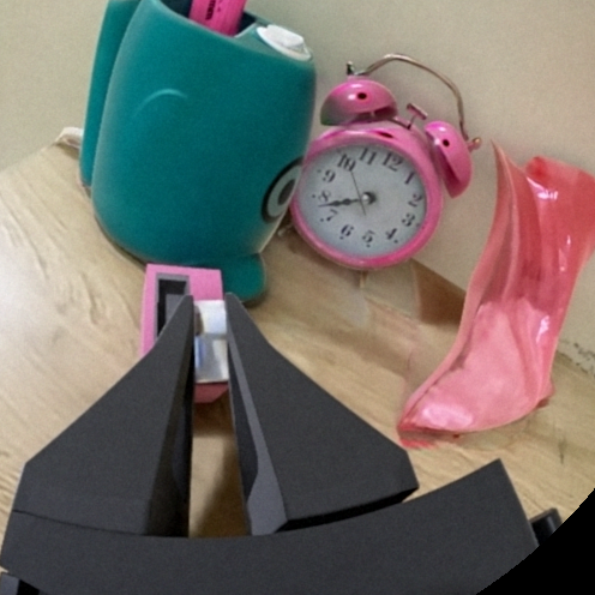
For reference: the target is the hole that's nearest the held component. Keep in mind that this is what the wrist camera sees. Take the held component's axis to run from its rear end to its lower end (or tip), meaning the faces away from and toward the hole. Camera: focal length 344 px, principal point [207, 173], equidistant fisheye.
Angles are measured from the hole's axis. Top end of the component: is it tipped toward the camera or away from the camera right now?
toward
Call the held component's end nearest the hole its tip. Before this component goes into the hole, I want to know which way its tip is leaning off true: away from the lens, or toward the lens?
Away from the lens
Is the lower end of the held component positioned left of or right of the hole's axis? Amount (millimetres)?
Right, 16 mm
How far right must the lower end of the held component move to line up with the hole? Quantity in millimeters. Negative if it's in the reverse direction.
-16
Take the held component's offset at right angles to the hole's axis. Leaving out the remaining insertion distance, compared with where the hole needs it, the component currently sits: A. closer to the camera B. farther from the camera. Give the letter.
A
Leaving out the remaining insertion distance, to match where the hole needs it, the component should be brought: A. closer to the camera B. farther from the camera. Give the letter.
B
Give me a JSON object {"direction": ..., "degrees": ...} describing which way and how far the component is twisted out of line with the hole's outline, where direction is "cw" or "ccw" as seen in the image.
{"direction": "ccw", "degrees": 2}
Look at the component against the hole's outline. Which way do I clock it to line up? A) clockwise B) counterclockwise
A
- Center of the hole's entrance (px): [172, 310]
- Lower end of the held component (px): [208, 343]
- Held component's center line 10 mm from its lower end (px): [212, 337]
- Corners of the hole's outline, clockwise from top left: [158, 278], [186, 280], [188, 344], [156, 342]
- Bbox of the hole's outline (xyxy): [156, 278, 188, 344]
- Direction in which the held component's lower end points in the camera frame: [-0.14, 0.63, 0.76]
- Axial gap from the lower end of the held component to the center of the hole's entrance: 9 mm
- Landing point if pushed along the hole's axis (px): [202, 352]
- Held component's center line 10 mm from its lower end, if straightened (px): [215, 332]
